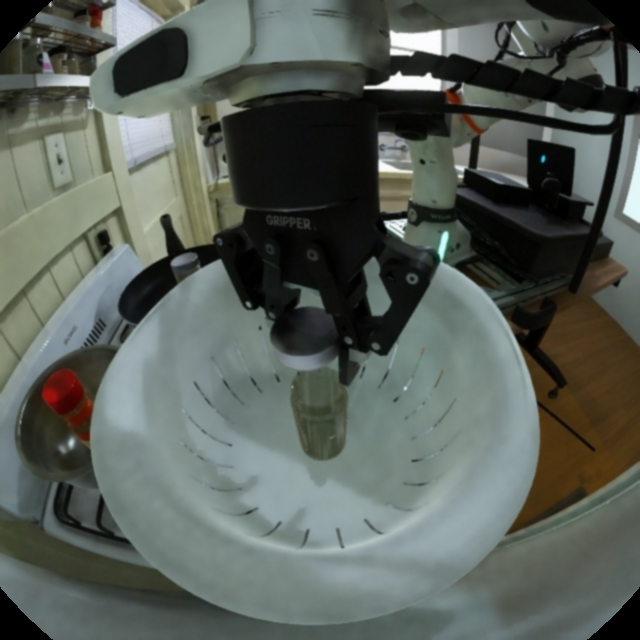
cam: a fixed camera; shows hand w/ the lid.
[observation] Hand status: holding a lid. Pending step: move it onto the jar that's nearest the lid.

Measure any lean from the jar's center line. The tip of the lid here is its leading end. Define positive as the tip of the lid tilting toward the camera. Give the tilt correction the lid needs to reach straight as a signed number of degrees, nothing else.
3
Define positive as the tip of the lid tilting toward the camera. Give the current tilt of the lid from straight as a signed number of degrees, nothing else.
-3
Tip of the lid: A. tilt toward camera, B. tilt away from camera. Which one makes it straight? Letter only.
A
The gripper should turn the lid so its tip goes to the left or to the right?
So the tip goes to the left.
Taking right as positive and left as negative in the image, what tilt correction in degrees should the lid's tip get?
-3°
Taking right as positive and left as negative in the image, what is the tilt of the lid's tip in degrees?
3°
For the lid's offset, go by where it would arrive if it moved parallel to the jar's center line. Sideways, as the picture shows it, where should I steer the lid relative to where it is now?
Further right
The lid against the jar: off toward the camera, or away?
away
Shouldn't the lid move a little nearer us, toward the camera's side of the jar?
Yes
